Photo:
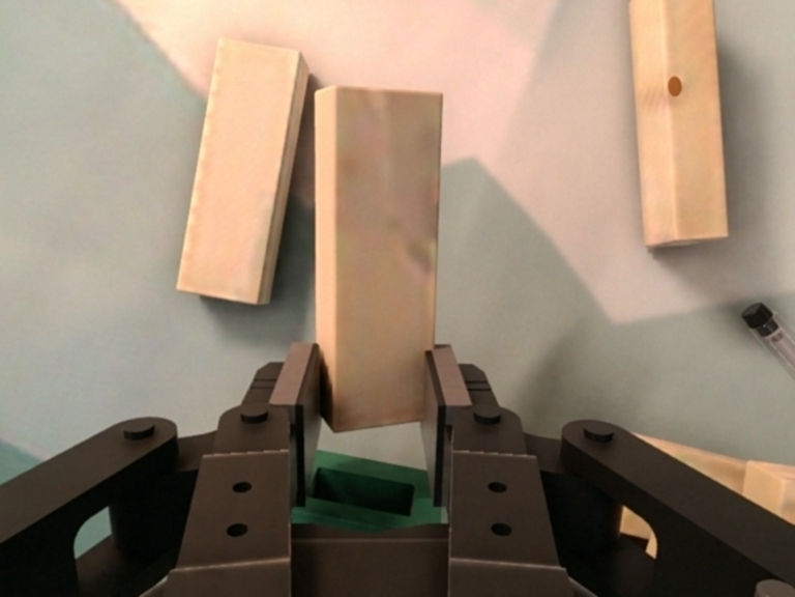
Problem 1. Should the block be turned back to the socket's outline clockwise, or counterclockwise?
clockwise
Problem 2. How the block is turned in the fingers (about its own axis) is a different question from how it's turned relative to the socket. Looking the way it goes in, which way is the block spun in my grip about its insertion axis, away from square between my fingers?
Counterclockwise
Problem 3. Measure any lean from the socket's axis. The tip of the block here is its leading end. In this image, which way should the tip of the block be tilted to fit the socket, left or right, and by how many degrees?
Left, 8 degrees
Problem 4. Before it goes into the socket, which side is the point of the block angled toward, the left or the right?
It's angled toward the right.
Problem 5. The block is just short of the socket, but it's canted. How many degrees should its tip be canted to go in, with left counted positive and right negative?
+8°
